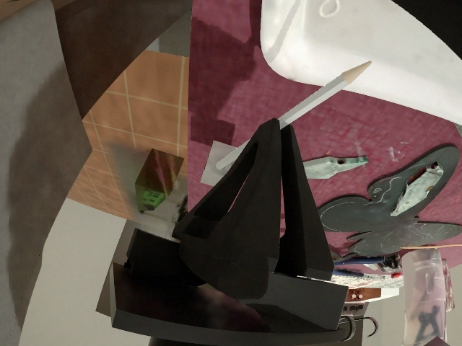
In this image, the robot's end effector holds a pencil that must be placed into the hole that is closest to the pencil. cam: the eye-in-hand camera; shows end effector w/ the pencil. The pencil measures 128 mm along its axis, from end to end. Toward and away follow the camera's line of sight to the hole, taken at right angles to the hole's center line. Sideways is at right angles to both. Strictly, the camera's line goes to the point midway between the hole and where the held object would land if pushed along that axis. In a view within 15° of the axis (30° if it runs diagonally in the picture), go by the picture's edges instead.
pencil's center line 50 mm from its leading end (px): [258, 138]
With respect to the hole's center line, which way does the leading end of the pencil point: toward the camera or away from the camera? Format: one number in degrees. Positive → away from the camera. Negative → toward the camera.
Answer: -9
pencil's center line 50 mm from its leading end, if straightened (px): [233, 135]
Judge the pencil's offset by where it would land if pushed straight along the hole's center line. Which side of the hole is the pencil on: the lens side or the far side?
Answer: the lens side
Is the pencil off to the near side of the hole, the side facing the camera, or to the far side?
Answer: near
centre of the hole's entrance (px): [225, 163]
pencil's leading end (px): [219, 166]
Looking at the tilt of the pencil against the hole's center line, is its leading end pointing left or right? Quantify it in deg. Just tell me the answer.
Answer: left, 16°
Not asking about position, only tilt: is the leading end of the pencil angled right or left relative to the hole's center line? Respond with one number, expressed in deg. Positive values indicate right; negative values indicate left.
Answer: -16
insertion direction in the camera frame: [-0.21, 0.32, 0.92]
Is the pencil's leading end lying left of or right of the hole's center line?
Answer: left
